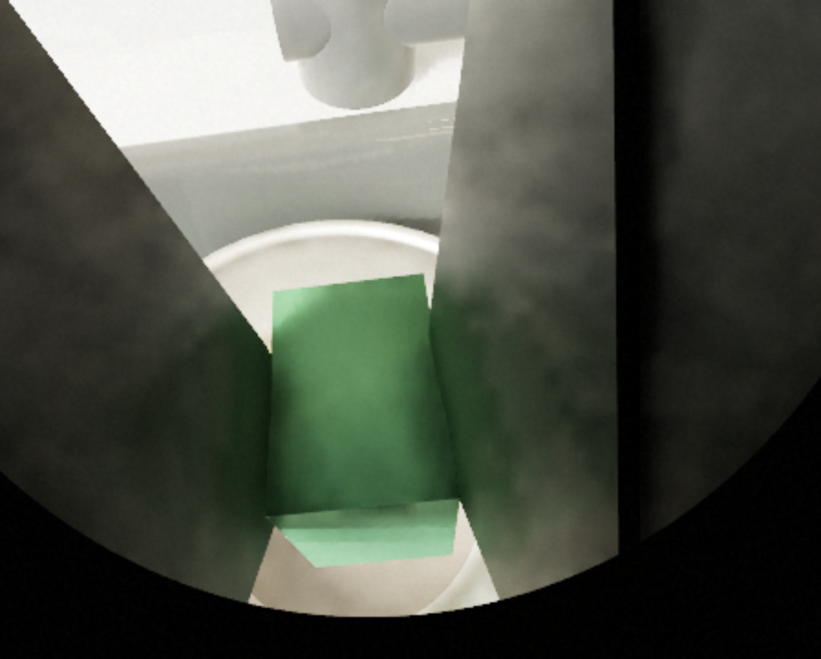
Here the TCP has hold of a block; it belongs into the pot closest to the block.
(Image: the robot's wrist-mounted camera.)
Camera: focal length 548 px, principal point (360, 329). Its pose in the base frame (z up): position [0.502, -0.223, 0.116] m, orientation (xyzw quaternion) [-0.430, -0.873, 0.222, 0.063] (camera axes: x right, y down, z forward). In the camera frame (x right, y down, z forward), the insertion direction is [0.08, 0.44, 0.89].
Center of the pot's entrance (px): (324, 436)
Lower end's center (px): (375, 463)
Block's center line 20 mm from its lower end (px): (365, 425)
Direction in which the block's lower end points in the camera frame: [0.11, 0.54, 0.83]
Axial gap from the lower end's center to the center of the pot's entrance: 6.8 mm
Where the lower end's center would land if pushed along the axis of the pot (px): (377, 470)
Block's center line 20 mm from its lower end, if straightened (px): (368, 438)
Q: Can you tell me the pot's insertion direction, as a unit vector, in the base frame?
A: [0.00, 0.00, -1.00]
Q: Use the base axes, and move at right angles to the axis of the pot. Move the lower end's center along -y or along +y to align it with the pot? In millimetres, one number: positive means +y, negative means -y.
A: -14.3
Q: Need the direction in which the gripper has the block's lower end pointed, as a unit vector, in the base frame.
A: [0.07, 0.10, -0.99]
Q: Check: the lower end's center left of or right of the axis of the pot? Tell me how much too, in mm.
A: 12.0 mm right
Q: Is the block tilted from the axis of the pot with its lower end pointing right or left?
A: Right
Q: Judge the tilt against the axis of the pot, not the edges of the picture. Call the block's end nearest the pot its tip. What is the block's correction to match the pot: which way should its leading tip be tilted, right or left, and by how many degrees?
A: Left, 2 degrees
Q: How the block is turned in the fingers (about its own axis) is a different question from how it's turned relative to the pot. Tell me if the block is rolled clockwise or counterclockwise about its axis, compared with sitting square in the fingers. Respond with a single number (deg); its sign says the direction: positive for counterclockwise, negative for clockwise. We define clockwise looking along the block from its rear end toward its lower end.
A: -1
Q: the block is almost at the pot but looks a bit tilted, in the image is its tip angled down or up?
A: its tip is angled down.
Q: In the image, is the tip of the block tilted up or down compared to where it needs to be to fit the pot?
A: down
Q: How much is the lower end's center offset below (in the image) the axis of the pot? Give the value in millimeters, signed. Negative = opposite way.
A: 7.9
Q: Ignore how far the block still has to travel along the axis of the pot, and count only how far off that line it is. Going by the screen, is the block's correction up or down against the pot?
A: The correction is up on the screen.
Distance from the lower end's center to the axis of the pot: 14.4 mm
